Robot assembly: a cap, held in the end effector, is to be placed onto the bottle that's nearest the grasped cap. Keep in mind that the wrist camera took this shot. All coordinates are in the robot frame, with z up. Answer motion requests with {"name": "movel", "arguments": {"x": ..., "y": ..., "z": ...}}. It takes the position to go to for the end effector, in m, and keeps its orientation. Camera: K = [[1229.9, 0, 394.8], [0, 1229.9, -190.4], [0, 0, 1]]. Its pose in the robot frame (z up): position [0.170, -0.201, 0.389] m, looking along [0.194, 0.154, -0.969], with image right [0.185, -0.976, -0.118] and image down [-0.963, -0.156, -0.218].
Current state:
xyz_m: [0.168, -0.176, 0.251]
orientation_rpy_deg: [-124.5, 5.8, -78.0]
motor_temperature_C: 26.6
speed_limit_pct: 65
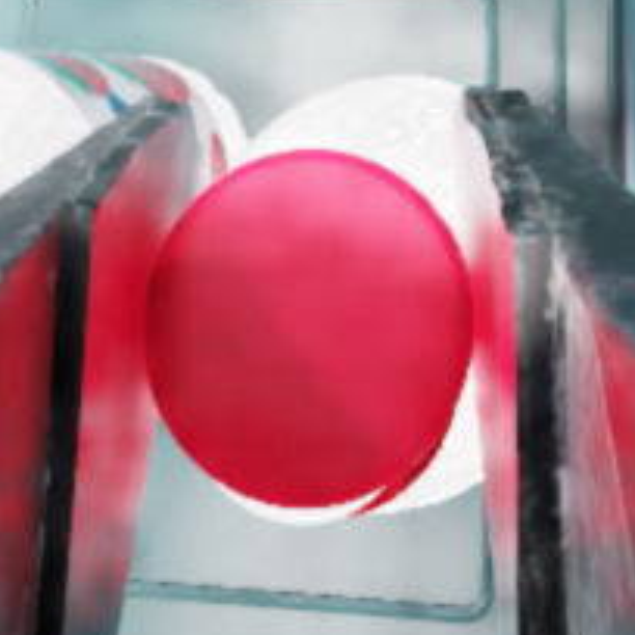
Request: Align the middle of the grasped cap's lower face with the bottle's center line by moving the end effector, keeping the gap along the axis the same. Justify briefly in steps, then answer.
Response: Now at [0.168, -0.176, 0.251]
Move by [-0.009, 0.001, 0.000]
x: 0.168 - 0.009 = 0.159
y: -0.176 + 0.001 = -0.175
z: 0.251 + 0.000 = 0.251
Answer: {"name": "movel", "arguments": {"x": 0.159, "y": -0.175, "z": 0.251}}
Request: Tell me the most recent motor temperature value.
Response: 26.6 C
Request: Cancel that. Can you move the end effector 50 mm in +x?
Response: {"name": "movel", "arguments": {"x": 0.218, "y": -0.176, "z": 0.251}}
